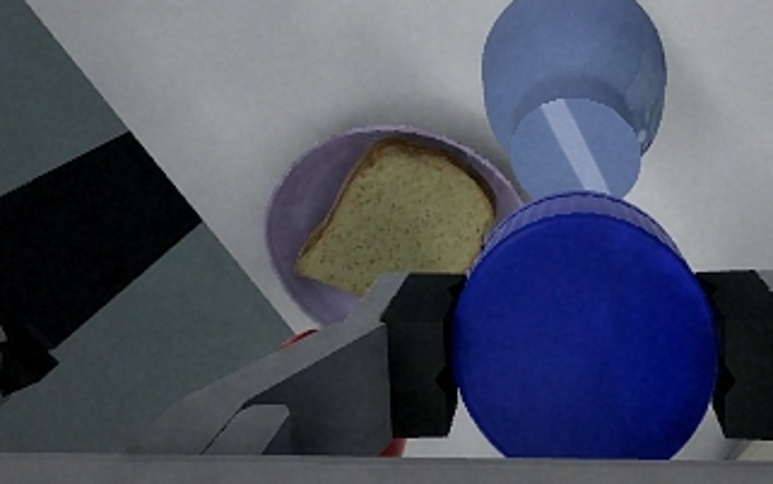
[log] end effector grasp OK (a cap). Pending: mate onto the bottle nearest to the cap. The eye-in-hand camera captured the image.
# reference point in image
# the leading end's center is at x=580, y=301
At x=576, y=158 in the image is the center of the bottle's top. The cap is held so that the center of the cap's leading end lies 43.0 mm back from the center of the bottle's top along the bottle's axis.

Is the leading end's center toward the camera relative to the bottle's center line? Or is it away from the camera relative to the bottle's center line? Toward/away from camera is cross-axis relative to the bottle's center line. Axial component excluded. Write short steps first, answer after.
Leading end at x=580, y=301, bottle at x=576, y=158
Gap along the axis ≈ 43.0 mm
Pushed straight on, it lands at x=575, y=177
Its miss has a component of 19.6 px away from the camera
Scale that way ≈ 3.35 px/mm
Offset = 19.6 / 3.35 = 5.9 mm
Final answer: Away

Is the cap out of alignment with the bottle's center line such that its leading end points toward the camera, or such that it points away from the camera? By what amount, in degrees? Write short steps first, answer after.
If it were straight, the cap would be seen about 44° from end-on
It's seen about 21° from end-on
Its back end leans 44 - 21 = 23° toward the camera, so its leading end points away from the camera
Final answer: Away, 23°

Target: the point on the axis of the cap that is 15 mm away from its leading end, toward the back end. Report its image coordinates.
x=581, y=340

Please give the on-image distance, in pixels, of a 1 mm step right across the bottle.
3.8
